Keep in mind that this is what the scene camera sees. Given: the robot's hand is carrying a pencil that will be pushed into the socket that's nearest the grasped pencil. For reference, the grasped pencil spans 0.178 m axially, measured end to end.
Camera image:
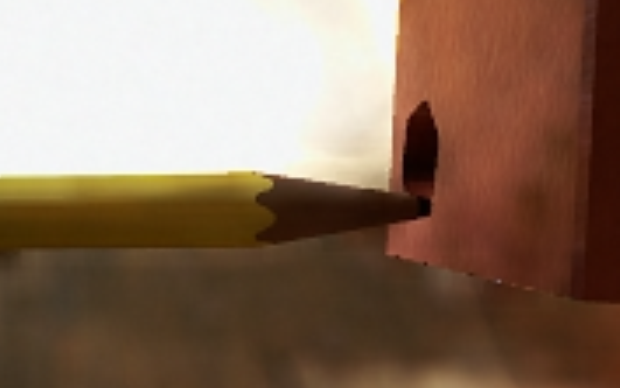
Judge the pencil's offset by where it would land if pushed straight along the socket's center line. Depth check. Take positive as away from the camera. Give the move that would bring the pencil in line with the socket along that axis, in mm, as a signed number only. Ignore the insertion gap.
+8.6
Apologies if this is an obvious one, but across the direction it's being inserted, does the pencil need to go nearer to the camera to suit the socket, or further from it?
further
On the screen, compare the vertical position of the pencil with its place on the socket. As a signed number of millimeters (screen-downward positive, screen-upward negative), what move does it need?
-4.8 mm
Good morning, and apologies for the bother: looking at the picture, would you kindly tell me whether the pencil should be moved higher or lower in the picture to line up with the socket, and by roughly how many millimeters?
Higher, by 4.8 mm
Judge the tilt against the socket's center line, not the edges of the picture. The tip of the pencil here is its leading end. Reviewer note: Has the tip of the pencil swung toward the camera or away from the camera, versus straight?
The tip has swung 3.5° toward the camera.
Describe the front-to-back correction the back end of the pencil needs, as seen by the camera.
Leaning toward the camera
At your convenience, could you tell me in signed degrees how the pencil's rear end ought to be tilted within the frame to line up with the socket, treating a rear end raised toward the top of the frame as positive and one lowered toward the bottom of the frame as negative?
+2.7°
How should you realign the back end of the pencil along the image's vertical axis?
Tilt it up
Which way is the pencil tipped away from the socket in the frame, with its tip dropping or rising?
rising
